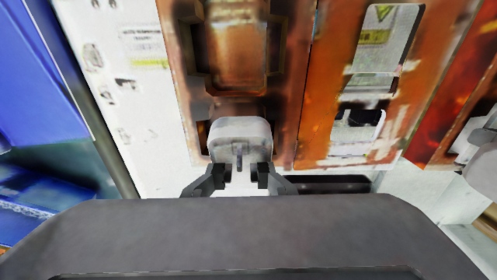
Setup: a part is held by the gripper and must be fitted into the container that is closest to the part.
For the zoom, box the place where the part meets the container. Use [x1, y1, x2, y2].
[150, 90, 300, 240]
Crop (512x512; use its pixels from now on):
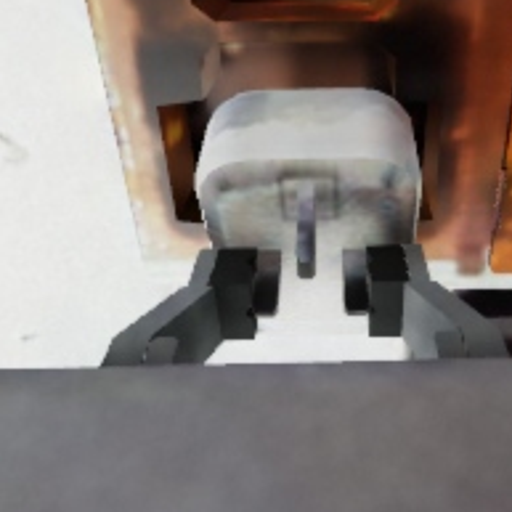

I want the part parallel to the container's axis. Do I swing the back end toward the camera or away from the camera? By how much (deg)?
toward, 15°

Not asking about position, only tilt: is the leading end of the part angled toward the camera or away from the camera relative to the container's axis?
toward
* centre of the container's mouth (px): (301, 166)
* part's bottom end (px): (314, 187)
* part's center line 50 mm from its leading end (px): (311, 330)
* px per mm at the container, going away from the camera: 2.6
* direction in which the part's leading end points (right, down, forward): [-0.02, -0.68, 0.73]
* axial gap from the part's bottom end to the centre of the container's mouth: 0.0154 m
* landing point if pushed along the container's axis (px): (316, 165)
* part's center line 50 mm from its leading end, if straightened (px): (305, 294)
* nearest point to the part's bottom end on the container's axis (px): (297, 188)
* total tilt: 15°
